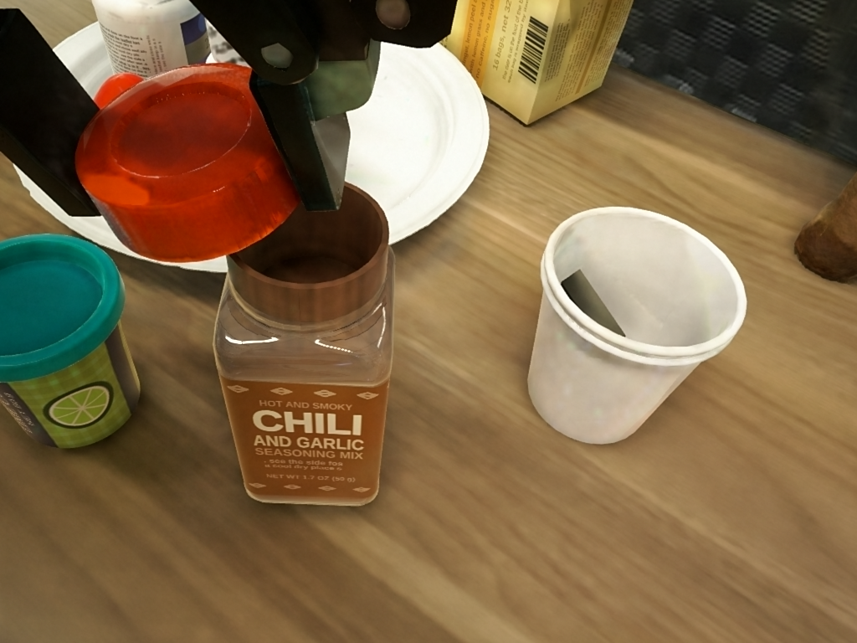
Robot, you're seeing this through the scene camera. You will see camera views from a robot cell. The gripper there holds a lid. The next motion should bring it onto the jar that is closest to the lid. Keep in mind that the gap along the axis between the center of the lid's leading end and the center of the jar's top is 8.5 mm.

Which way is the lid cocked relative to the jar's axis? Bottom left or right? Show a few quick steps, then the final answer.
Bottom at (210, 184)
10 mm back along its center line: (191, 148)
If it were straight, that would be at (203, 145)
The difference has a component of 11.7 px left
At about 5.16 px/mm, that's 11.7 / 5.16 = 2.3 mm
Its top leans asin(2.3 / 10) = 13° that way, so its bottom points right
Answer: right
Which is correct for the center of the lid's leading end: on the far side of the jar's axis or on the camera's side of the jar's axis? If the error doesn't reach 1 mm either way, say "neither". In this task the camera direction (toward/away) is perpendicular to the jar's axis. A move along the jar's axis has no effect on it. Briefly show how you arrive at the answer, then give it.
Bottom at (210, 184), jar at (307, 227)
Gap along the axis ≈ 8.5 mm
Pushed straight on, it lands at (216, 213)
Its miss has a component of 20.9 px away from the camera
Scale that way ≈ 3.07 px/mm
Offset = 20.9 / 3.07 = 6.8 mm
Answer: far side
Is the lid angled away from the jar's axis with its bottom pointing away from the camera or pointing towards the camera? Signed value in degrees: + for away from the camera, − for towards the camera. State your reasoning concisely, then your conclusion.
Bottom at (210, 184)
10 mm back along its center line: (191, 148)
If it were straight, that would be at (203, 145)
The difference has a component of 0.6 px towards the camera
At about 3.05 px/mm, that's 0.6 / 3.05 = 0.2 mm
Its top leans asin(0.2 / 10) = 1° that way, so its bottom points away from the camera
Answer: +1
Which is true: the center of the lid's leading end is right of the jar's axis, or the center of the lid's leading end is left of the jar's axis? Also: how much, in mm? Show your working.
Bottom at (210, 184), jar at (307, 227)
Gap along the axis ≈ 8.5 mm
Pushed straight on, it lands at (216, 213)
Its miss has a component of 89.3 px left
Scale that way ≈ 4.58 px/mm
Offset = 89.3 / 4.58 = 19.5 mm
Answer: left, 19.5 mm
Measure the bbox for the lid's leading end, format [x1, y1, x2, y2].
[109, 117, 311, 263]
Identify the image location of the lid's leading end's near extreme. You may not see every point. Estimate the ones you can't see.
(215, 259)
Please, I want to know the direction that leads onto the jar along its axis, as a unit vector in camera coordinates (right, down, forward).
[-0.10, 0.63, 0.77]
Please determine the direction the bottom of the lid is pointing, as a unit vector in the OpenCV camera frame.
[0.12, 0.57, 0.81]
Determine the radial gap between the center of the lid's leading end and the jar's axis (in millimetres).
20.6 mm
